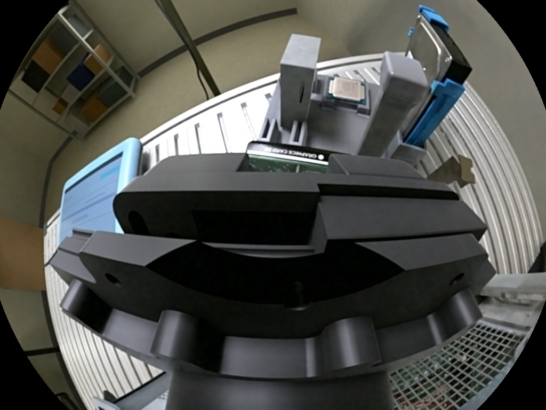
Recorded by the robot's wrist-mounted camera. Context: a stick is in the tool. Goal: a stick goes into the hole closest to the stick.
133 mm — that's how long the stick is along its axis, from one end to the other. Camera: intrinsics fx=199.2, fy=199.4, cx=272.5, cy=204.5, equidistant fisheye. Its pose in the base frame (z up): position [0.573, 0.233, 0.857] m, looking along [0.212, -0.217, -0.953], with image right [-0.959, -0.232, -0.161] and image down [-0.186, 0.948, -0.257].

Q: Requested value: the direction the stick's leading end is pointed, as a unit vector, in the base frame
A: [0.00, -1.00, 0.00]
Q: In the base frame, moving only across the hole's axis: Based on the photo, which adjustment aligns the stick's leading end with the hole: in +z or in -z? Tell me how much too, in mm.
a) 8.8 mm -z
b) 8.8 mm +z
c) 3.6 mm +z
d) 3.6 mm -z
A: b
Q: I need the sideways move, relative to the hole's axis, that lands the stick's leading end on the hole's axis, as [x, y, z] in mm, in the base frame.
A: [10.3, 0.0, 8.8]
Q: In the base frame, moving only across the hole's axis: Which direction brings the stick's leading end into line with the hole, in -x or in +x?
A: +x
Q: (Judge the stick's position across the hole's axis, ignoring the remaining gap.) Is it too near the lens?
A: No
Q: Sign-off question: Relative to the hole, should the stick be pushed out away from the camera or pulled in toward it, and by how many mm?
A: In toward the camera, 6.9 mm
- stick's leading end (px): [297, 171]
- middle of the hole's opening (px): [301, 92]
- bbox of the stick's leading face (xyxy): [295, 162, 299, 178]
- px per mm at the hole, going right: 1.0
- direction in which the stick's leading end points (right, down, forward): [0.23, -0.95, 0.22]
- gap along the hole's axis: 81.9 mm
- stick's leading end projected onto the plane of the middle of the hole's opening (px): [311, 99]
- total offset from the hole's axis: 13.5 mm
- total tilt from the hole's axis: 0°
